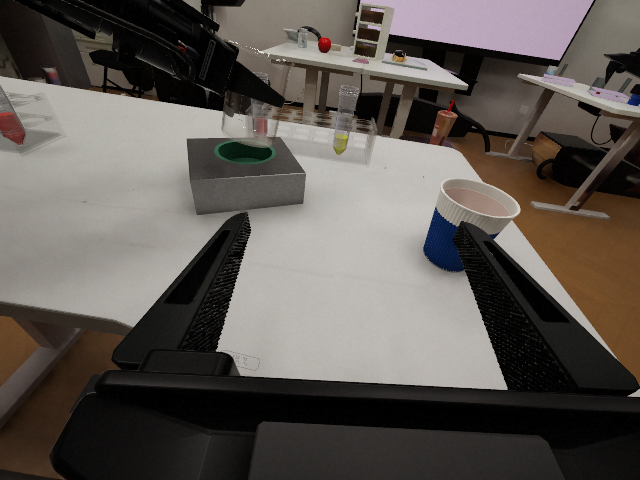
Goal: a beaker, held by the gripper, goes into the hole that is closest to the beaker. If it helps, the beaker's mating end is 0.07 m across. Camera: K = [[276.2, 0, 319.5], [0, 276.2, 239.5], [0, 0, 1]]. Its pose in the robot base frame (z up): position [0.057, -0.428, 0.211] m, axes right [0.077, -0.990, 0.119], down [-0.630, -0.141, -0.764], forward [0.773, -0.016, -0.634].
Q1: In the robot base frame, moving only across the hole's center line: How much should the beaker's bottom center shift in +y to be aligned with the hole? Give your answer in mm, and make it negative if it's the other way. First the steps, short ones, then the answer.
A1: Move right ≈ -4.4 mm, along [0.29, -0.96, 0.00]
Move away from the camera ≈ 6.4 mm, along [0.96, 0.29, 0.00]
y: -4.4 × -0.96 + 6.4 × 0.29 = 6.1 mm
Answer: 6.1
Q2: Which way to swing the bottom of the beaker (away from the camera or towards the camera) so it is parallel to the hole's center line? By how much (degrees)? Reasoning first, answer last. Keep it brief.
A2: If it were straight, the beaker would be seen about 70° from end-on
It's seen about 74° from end-on
Its top leans 74 - 70 = 4° away from the camera, so its bottom points towards the camera
Answer: Away, 4°
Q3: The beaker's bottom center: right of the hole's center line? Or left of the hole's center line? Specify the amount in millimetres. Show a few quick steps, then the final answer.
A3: Bottom at (248, 138), hole at (245, 151)
Gap along the axis ≈ 20.5 mm
Pushed straight in, it lands at (248, 153)
Its miss has a component of 3.3 px right
Scale that way ≈ 0.74 px/mm
Offset = 3.3 / 0.74 = 4.5 mm
Answer: Right, 4.5 mm
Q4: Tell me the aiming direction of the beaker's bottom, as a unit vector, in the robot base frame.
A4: [-0.12, 0.18, -0.98]
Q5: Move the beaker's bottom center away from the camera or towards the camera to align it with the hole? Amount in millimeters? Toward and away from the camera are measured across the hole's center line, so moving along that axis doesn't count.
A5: Unclear from this view: somewhere between 2.0 mm away and 17.0 mm away. A closer look or another angle would help.
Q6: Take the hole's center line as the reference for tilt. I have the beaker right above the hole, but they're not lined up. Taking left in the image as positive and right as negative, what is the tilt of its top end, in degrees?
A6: -12°
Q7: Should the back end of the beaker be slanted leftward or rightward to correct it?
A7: It should be slanted leftward.
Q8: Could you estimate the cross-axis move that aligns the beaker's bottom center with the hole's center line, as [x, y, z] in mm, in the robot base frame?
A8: [4.9, 6.1, 0.0]
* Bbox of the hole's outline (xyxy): [218, 141, 272, 162]
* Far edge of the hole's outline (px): (245, 141)
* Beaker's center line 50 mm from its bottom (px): (254, 98)
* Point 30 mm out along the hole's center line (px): (244, 129)
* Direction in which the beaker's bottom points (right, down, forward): [-0.30, 0.80, 0.52]
